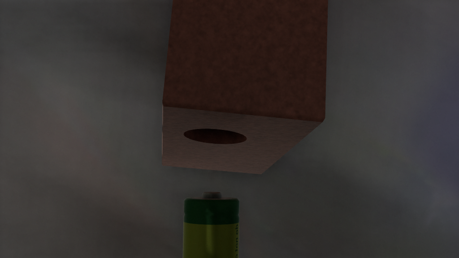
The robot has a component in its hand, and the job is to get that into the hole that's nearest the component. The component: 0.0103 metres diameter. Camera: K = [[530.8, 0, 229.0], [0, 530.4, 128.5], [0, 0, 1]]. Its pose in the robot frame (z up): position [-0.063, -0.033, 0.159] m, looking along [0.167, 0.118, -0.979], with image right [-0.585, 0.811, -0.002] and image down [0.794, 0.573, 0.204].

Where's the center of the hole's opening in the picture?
(215, 136)

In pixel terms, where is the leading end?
(211, 192)

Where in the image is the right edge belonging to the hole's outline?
(246, 139)

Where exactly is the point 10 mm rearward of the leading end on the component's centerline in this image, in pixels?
(210, 246)

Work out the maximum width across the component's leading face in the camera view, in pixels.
55 px

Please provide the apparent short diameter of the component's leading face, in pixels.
3 px

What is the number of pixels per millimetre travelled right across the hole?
5.6

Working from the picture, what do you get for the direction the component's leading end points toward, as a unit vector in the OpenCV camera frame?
[0.02, -1.00, 0.06]

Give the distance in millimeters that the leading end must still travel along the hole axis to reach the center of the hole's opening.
9.4 mm

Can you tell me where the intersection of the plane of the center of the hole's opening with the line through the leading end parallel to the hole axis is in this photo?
(215, 142)

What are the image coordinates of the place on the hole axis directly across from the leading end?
(211, 188)

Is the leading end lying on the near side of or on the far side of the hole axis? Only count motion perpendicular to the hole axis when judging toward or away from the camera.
far side

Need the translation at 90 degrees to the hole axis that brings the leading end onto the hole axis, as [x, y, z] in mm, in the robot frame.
[-1.7, -1.2, 4.3]

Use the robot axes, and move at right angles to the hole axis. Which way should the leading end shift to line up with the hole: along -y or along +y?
-y

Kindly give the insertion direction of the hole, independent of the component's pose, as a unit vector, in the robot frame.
[-0.77, -0.47, -0.44]

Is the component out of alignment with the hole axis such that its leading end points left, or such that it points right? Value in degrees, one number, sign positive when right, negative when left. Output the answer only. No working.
-3.4

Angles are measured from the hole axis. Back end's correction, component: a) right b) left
b

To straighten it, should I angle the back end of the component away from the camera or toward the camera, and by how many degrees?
Toward the camera, 10.6 degrees
